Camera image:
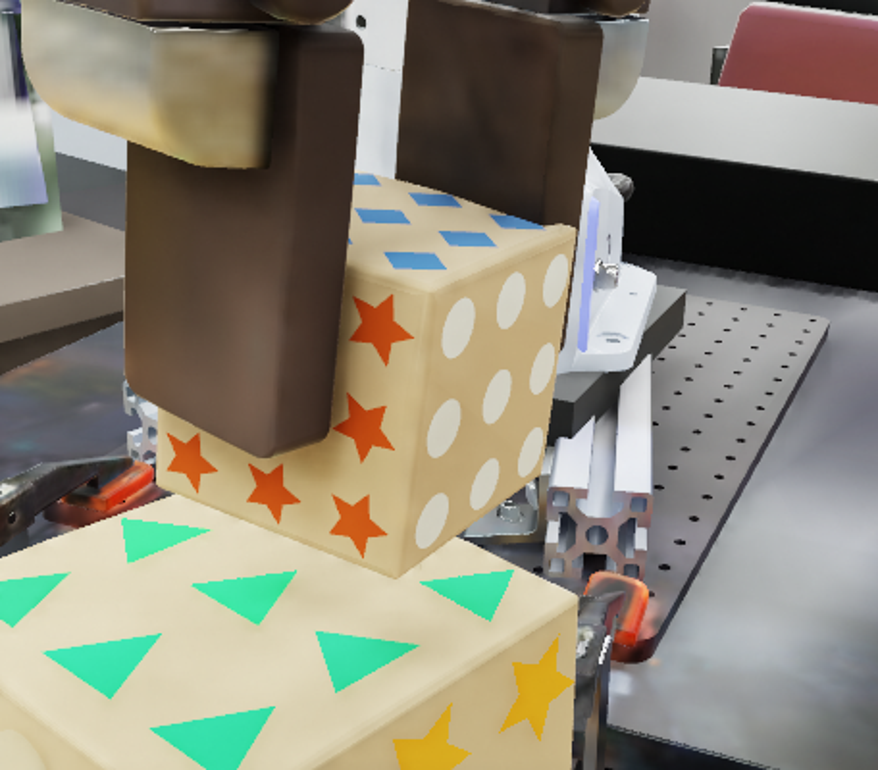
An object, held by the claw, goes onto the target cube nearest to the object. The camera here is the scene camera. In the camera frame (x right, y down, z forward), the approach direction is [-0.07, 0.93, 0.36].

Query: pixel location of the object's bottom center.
[359, 482]

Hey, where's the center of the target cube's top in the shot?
[247, 589]

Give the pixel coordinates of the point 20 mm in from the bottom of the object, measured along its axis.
[372, 309]

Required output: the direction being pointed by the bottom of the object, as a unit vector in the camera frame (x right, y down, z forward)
[-0.15, 0.92, 0.37]

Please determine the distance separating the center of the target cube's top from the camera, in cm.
15.6 cm

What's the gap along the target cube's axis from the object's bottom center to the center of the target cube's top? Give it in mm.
16.6 mm

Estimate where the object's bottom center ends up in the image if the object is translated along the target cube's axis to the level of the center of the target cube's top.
[359, 615]

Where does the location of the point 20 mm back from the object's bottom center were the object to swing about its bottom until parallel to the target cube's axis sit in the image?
[358, 307]

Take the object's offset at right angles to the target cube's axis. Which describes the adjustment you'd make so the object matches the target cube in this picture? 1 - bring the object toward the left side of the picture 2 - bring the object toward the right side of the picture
1

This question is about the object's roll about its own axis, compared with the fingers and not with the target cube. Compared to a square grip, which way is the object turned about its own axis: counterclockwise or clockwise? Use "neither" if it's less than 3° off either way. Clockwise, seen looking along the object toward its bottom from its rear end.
counterclockwise

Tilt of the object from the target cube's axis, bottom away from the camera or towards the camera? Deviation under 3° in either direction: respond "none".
none

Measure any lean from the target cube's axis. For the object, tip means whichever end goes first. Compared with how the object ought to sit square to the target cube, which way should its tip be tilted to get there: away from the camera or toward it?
Toward it

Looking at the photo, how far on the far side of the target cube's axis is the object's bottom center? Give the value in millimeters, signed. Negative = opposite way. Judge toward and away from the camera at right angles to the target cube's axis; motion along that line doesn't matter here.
-7.1

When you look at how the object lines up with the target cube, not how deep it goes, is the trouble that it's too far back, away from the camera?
No

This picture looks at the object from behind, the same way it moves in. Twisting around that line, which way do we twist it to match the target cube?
Clockwise.

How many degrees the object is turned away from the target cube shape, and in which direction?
12° counterclockwise
